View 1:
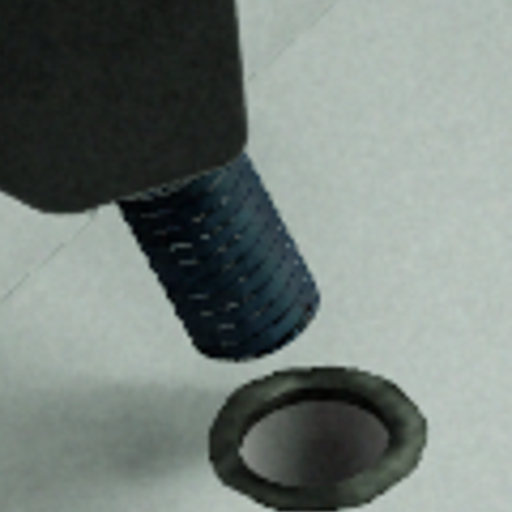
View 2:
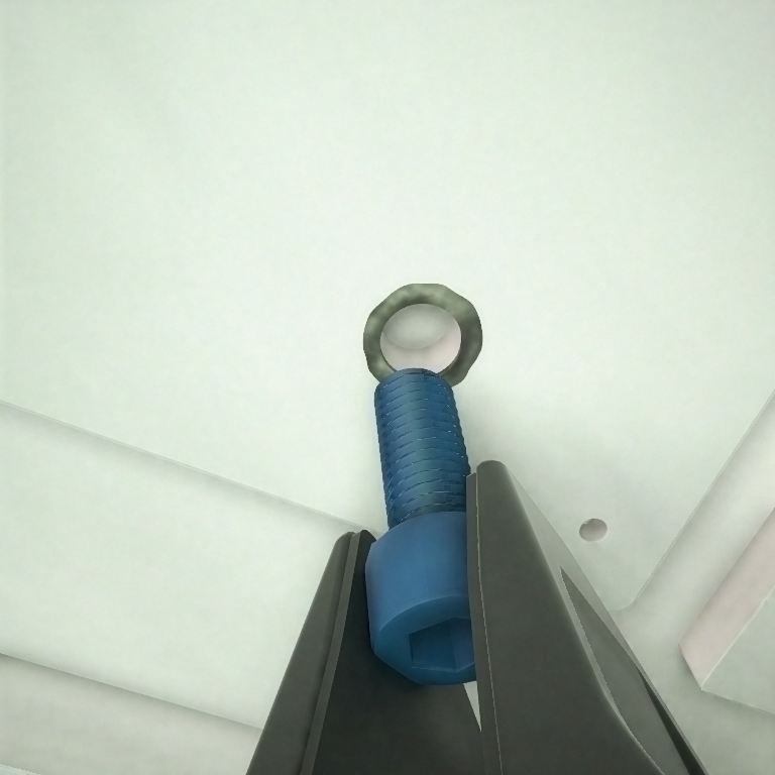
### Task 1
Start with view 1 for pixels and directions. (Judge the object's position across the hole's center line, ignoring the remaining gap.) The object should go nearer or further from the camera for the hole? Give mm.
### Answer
Nearer, 2 mm.
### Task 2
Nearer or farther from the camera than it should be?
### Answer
farther
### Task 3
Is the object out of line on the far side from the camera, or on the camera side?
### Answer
On the far side from the camera, 2 mm.
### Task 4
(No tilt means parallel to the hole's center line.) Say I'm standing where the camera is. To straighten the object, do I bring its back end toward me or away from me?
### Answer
Toward
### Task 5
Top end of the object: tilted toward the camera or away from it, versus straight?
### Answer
Away
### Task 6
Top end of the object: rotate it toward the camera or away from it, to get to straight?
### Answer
Toward
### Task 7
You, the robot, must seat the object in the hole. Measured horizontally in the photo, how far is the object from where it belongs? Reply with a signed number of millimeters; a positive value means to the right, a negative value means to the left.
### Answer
-2 mm
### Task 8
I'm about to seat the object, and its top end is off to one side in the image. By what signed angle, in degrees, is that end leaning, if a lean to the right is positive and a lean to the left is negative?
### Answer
-17°
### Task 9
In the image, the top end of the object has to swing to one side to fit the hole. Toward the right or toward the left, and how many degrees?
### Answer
Toward the right, 17°
